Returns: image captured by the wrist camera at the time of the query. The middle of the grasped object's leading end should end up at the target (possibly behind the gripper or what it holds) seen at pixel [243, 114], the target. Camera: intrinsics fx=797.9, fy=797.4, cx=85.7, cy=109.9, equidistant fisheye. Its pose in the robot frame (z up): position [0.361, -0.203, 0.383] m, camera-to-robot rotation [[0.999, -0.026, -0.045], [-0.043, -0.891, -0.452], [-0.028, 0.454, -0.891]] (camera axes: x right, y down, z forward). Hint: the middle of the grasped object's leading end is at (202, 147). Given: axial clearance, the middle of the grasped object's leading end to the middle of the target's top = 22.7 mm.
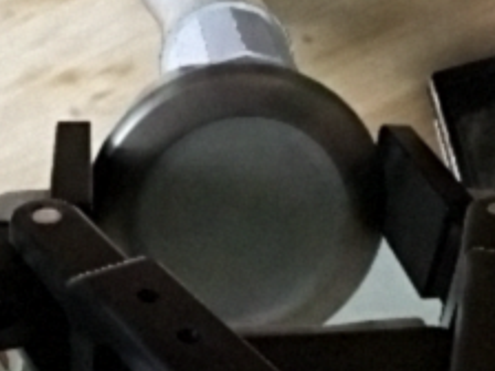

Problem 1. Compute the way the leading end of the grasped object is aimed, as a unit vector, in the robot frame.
[-0.03, -0.26, -0.96]
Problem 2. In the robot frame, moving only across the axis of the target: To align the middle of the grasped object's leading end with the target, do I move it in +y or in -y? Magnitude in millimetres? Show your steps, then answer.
Move right ≈ 14.1 mm, along [0.97, 0.26, 0.00]
Move away from the camera ≈ 5.6 mm, along [0.26, -0.97, 0.00]
y: 14.1 × 0.26 + 5.6 × -0.97 = -1.8 mm
Final answer: 1.8 mm -y
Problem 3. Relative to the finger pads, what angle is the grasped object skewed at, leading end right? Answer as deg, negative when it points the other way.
1
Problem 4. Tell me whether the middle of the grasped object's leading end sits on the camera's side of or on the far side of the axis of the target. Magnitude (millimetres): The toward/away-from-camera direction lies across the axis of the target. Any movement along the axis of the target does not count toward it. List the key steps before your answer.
Leading end at (202, 147), target at (243, 114)
Gap along the axis ≈ 22.7 mm
Pushed straight on, it lands at (195, 111)
Its miss has a component of 16.2 px towards the camera
Scale that way ≈ 2.89 px/mm
Offset = 16.2 / 2.89 = 5.6 mm
Final answer: 5.6 mm to the camera's side
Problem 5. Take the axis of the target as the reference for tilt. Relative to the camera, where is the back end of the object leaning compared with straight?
Toward the camera
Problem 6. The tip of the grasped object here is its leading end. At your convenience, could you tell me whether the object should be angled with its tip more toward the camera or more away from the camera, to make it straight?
Toward
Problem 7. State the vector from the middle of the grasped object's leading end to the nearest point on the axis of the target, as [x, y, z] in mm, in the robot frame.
[15.1, -1.8, 0.0]
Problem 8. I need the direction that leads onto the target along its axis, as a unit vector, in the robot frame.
[0.00, 0.00, -1.00]
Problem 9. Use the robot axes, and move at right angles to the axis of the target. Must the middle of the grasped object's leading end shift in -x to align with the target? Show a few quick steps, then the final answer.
Move right ≈ 14.1 mm, along [0.97, 0.26, 0.00]
Move away from the camera ≈ 5.6 mm, along [0.26, -0.97, 0.00]
x: 14.1 × 0.97 + 5.6 × 0.26 = 15.1 mm
Final answer: no
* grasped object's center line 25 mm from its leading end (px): (215, 172)
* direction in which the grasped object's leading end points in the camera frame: [0.01, -0.20, 0.98]
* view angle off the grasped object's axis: 16 degrees
